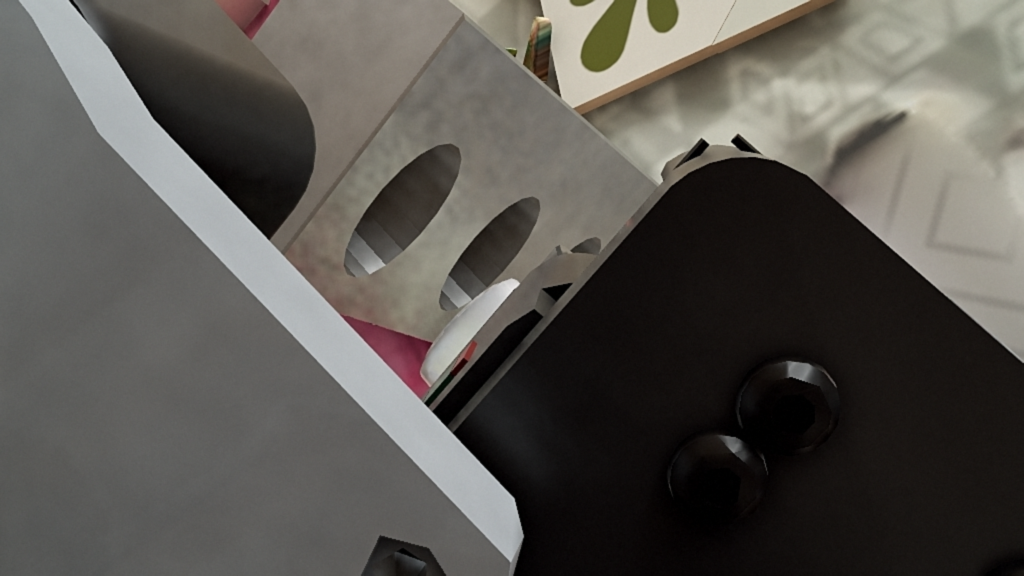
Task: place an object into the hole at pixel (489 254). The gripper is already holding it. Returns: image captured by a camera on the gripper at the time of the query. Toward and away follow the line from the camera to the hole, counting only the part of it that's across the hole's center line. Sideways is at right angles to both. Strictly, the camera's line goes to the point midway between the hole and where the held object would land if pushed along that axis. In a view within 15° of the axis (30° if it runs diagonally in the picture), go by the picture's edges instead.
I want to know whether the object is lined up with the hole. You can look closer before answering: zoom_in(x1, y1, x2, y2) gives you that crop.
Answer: zoom_in(190, 70, 610, 490)
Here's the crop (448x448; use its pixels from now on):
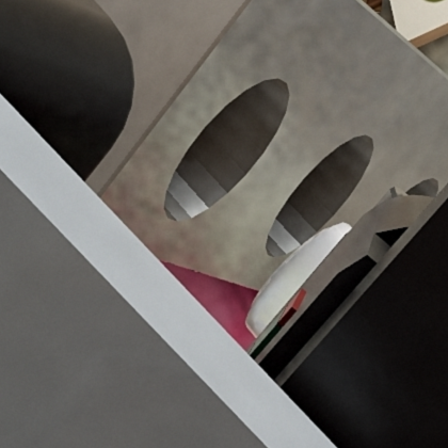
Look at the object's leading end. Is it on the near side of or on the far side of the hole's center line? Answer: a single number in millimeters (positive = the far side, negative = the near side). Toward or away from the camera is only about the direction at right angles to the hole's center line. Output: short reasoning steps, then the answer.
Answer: Leading end at x=292, y=270, hole at x=319, y=197
Gap along the axis ≈ 3.3 mm
Pushed straight in, it lands at x=281, y=258
Its miss has a component of 17.7 px to the far side
Scale that way ≈ 3.19 px/mm
Offset = 17.7 / 3.19 = 5.5 mm
=> +5.5
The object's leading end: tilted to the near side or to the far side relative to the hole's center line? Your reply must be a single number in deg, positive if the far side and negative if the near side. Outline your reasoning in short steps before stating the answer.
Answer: If it were straight, the object would be seen about 58° from end-on
It's seen about 68° from end-on
Its back end leans 68 - 58 = 10° to the far side, so its leading end points to the near side
=> -10
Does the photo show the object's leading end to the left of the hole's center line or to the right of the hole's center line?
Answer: Left
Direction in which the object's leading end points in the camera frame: [-0.63, -0.68, 0.37]
